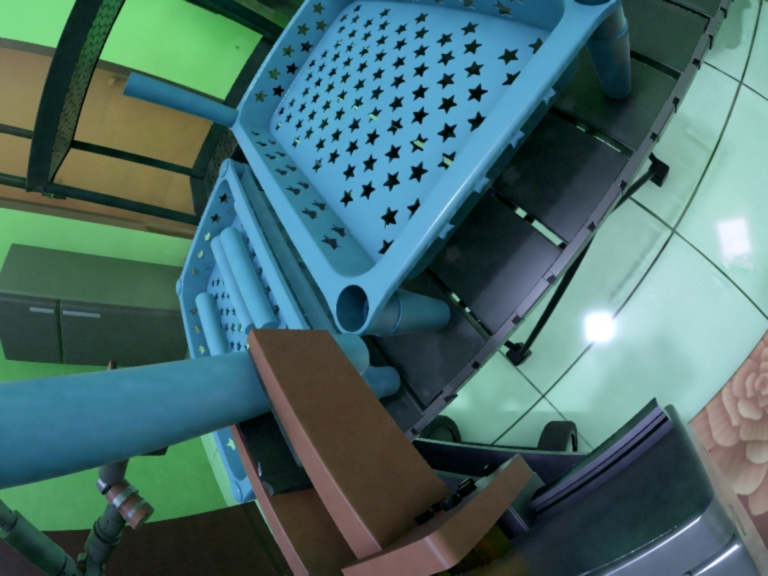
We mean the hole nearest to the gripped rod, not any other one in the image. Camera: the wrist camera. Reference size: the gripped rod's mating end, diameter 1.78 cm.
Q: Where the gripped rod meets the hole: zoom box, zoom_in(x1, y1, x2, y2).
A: zoom_in(190, 230, 410, 450)
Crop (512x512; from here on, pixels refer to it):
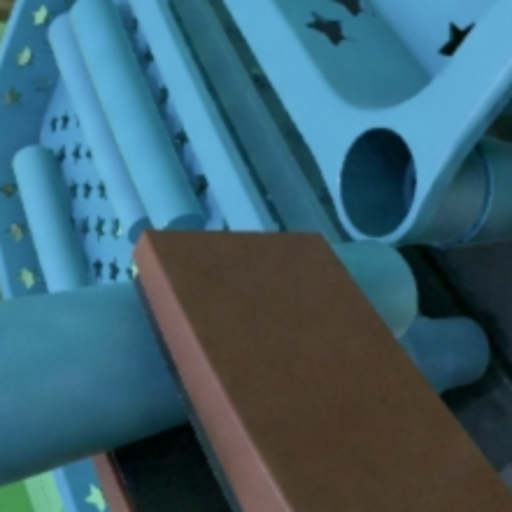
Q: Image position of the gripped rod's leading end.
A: (378, 289)
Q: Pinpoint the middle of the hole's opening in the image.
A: (375, 182)
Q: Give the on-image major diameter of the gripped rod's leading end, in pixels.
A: 104
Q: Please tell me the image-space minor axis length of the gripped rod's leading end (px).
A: 79
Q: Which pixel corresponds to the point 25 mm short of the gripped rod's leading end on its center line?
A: (270, 321)
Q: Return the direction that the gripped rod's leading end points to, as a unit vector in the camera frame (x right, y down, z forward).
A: [0.54, -0.03, 0.84]
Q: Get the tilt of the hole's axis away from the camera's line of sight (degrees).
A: 46
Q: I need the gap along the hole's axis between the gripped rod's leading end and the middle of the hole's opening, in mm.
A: 3.7
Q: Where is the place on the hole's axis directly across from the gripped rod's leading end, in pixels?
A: (359, 181)
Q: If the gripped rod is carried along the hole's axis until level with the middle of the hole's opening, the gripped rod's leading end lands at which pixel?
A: (393, 288)
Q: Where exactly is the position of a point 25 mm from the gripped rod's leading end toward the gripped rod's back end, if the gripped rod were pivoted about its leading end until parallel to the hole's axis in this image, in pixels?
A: (255, 296)
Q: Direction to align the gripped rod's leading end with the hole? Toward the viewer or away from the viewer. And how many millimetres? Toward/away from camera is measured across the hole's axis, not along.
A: 4.8 mm away
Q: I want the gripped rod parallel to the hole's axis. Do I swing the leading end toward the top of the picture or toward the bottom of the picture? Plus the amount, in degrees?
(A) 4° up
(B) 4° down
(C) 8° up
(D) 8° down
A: D
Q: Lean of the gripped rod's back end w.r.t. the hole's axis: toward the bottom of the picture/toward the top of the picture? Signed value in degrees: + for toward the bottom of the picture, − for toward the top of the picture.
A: 8
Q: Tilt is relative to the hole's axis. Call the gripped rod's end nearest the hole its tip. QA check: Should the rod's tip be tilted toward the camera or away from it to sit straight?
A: The tip should be tilted 7° toward the camera.
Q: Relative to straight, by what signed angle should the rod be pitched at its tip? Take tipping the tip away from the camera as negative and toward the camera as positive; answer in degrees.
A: +7°
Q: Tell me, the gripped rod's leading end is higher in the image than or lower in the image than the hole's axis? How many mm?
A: 18.5 mm lower
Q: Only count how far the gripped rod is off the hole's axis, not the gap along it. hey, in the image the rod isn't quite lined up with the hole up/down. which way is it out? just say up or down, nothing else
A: down
